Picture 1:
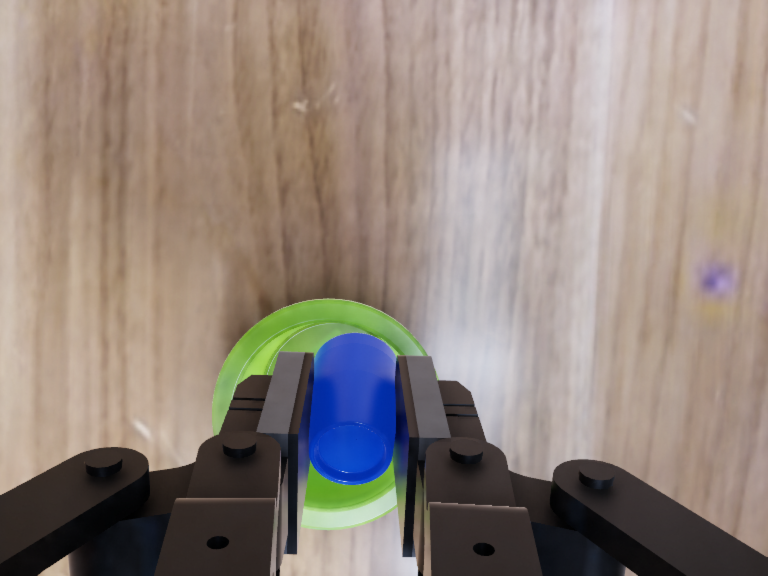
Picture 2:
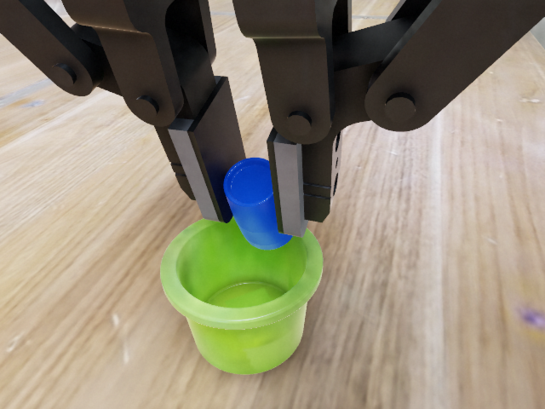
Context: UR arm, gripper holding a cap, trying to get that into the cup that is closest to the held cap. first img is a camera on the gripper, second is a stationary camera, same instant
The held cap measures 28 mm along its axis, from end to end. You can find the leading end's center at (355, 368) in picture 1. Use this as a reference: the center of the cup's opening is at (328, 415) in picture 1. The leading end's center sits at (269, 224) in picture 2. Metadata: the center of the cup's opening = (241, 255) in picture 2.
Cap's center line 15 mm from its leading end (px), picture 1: (353, 411)
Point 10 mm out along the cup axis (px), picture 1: (326, 425)
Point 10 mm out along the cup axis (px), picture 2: (239, 231)
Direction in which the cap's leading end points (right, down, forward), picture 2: [0.18, 0.47, 0.87]
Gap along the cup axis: 0.5 cm
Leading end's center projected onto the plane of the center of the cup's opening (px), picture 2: (270, 236)
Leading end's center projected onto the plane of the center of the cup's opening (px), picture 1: (356, 364)

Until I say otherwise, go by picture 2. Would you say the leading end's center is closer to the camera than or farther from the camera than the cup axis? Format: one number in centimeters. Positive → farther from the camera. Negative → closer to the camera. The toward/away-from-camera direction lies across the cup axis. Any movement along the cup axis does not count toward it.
0.8

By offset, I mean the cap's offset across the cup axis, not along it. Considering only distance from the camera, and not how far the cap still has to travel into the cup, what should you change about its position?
Move it closer to the camera

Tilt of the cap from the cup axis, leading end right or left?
Right

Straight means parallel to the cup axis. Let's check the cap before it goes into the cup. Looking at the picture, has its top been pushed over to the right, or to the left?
Left

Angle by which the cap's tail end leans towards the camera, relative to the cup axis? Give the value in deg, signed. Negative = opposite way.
25

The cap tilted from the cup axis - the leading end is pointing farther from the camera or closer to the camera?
Farther

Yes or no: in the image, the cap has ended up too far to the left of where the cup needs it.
No

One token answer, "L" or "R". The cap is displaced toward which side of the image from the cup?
R

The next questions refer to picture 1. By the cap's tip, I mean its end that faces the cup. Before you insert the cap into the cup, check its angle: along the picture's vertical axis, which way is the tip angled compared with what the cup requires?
Up
